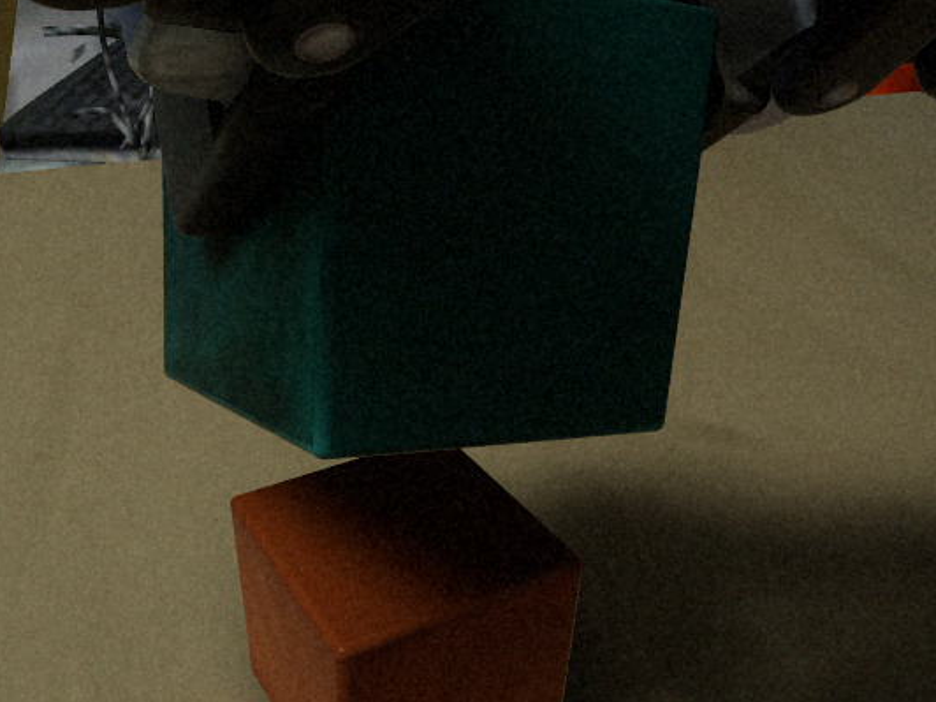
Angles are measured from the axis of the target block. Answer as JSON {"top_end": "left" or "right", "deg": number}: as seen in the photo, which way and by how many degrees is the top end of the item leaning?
{"top_end": "right", "deg": 4}
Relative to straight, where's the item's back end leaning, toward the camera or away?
It's leaning away from the camera.
